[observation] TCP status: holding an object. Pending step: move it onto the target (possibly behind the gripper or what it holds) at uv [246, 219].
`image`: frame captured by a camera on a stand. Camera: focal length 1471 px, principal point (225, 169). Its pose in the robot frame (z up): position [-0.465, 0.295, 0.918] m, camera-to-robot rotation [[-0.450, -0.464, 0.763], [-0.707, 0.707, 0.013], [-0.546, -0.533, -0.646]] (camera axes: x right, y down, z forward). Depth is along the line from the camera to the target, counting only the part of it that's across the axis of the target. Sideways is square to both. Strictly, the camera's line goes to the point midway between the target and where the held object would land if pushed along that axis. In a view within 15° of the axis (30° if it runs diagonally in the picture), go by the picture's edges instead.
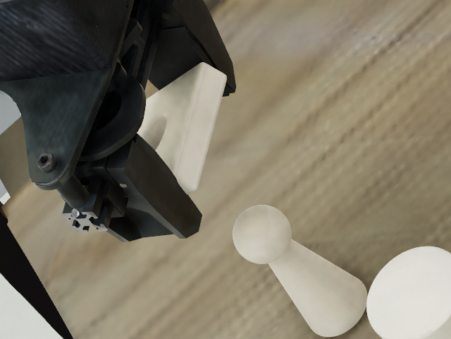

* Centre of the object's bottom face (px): (175, 154)
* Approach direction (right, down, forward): [0.55, 0.53, 0.65]
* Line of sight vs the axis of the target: 47.8 deg
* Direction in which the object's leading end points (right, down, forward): [0.80, 0.44, 0.40]
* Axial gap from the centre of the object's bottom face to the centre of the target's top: 36.3 mm
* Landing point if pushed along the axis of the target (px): (236, 212)

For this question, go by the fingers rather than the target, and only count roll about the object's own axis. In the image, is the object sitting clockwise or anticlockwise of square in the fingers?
clockwise

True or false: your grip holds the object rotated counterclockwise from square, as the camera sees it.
False

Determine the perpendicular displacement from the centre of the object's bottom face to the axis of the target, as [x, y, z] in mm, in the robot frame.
[-6.0, -0.9, 0.0]

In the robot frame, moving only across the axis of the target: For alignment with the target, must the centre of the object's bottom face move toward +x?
No

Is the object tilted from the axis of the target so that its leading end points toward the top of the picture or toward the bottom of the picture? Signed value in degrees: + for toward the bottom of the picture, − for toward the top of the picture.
-14.1

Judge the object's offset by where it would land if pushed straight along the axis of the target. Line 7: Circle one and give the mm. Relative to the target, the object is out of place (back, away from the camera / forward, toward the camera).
Back, away from the camera, 6.1 mm

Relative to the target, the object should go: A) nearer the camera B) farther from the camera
A

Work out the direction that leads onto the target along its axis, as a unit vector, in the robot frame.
[0.00, 0.00, -1.00]

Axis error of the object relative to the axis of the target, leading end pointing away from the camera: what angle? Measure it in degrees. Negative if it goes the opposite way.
-15.9
